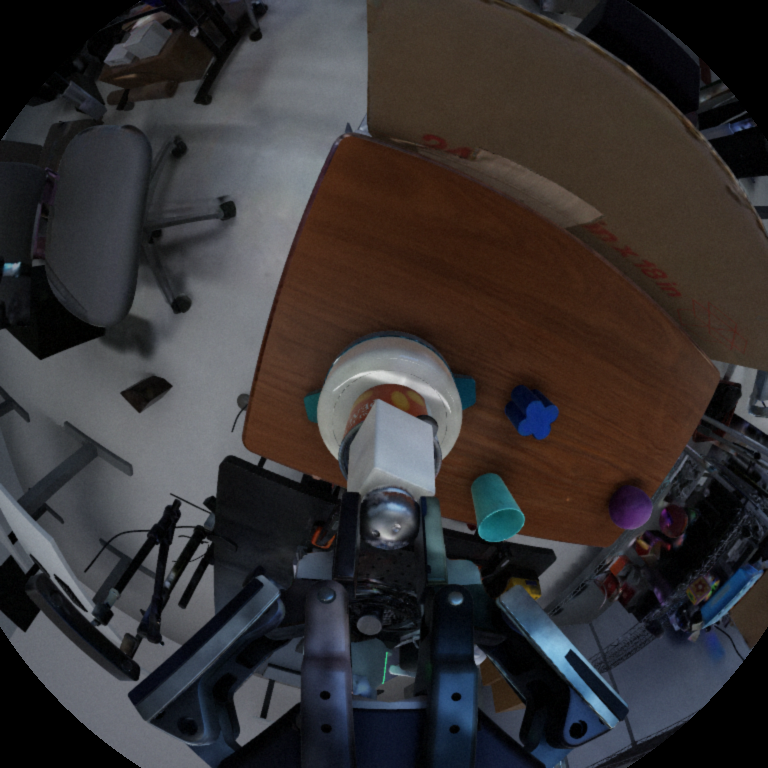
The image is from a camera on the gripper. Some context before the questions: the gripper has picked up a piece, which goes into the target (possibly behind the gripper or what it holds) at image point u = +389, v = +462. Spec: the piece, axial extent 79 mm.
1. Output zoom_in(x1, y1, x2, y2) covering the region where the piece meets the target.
zoom_in(240, 290, 560, 610)
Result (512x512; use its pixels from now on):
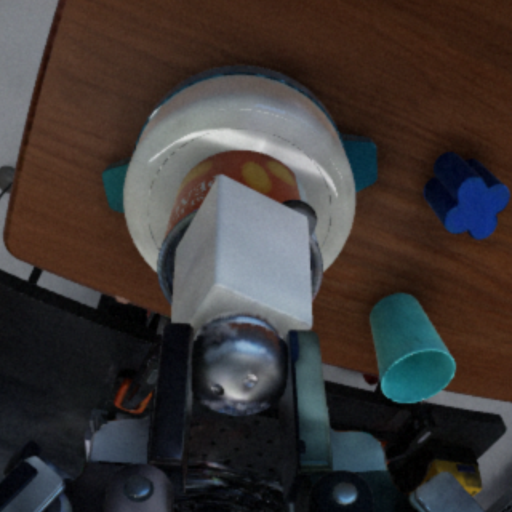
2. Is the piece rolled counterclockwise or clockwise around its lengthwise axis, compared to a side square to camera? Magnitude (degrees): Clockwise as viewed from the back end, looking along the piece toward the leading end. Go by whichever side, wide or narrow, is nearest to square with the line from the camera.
28° clockwise
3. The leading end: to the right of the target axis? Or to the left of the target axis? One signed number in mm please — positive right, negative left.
0.0
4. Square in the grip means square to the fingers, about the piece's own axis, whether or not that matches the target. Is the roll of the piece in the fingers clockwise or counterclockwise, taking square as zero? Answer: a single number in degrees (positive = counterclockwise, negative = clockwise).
-24
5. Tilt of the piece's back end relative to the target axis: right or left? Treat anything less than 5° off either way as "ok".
ok
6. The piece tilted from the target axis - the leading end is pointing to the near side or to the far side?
far side
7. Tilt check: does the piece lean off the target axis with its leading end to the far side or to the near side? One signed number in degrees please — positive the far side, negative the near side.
2
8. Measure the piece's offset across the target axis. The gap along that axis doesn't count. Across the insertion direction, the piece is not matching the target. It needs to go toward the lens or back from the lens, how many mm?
Back from the lens, 22.3 mm.
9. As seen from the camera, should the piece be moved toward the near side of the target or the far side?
far
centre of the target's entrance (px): [239, 275]
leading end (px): [240, 233]
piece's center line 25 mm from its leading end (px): [240, 271]
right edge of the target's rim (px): [314, 276]
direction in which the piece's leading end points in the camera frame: [0.02, -0.32, 0.95]
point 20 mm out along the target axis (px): [239, 307]
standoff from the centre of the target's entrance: 5.9 mm
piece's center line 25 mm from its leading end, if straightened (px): [239, 273]
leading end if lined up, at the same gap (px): [239, 284]
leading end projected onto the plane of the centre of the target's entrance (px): [240, 225]
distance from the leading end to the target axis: 22.3 mm
